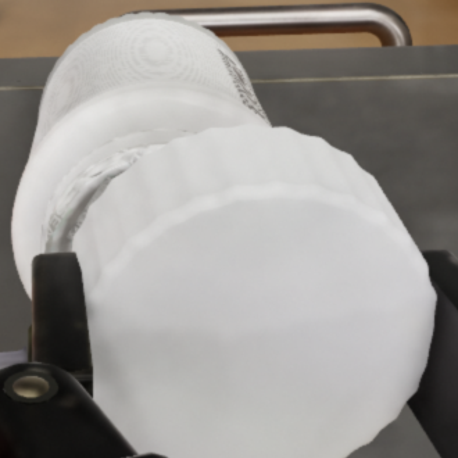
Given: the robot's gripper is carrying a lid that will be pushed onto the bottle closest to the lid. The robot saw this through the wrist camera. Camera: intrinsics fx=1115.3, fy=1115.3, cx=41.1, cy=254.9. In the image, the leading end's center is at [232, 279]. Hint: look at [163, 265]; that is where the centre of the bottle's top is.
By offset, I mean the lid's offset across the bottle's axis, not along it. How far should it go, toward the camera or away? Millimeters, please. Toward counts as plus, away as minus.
-0.7 mm
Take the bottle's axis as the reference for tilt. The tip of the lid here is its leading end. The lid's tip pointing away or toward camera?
toward
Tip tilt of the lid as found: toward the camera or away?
As found, the tip is tilted 9° toward the camera.
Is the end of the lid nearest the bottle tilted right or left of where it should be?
left
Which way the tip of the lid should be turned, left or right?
It should be turned to the right.
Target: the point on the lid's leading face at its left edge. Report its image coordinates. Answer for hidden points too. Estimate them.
[67, 315]
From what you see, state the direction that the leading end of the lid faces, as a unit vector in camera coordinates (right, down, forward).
[-0.04, -0.49, 0.87]
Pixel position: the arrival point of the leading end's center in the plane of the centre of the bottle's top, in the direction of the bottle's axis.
[224, 250]
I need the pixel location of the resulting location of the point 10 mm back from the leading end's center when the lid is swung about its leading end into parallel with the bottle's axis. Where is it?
[239, 306]
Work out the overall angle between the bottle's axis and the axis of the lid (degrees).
10
